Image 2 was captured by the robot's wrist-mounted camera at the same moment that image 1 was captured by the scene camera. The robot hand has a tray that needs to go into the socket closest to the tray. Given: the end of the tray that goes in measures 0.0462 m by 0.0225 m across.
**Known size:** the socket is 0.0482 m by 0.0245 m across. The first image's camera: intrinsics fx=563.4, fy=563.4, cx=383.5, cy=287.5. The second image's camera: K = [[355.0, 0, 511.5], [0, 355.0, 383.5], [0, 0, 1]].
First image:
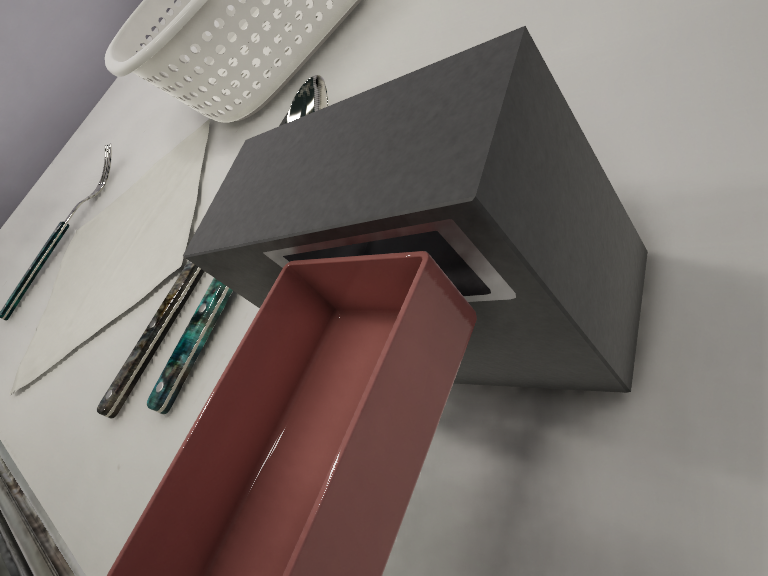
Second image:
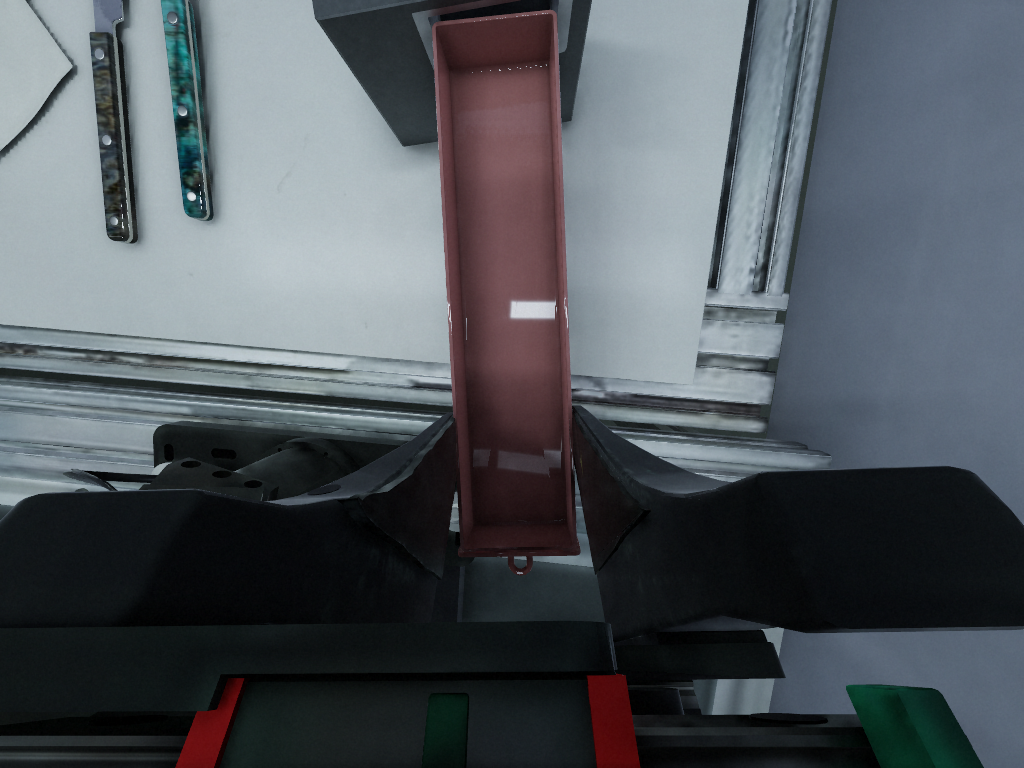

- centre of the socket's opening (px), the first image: (382, 273)
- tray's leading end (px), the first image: (378, 284)
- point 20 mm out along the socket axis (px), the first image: (355, 349)
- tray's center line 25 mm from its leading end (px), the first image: (333, 378)
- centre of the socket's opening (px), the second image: (496, 34)
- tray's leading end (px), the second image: (496, 42)
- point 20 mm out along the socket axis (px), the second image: (501, 89)
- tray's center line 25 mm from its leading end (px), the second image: (499, 107)
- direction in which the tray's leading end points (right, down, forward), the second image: [-0.05, -1.00, -0.05]
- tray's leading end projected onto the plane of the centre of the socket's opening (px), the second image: (495, 34)
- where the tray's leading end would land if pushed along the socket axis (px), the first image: (382, 274)
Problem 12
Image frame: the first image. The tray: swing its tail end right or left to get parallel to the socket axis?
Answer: right
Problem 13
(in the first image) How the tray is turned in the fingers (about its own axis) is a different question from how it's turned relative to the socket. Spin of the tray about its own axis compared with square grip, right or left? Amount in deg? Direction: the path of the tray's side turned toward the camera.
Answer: 1° left
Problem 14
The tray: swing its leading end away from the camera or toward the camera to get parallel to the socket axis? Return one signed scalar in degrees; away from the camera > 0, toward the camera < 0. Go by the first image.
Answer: 0
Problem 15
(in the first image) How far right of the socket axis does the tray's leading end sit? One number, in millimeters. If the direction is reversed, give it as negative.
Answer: 0.0
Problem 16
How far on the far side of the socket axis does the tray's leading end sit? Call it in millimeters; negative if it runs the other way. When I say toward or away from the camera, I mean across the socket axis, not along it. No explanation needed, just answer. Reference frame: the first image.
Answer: 0.2
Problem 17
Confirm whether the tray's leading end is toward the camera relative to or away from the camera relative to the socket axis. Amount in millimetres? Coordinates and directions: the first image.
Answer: 0.2 mm away
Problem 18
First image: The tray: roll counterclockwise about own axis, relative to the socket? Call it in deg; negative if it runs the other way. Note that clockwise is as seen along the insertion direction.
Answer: -1
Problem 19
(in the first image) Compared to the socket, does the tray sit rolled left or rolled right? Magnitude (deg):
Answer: 1° right
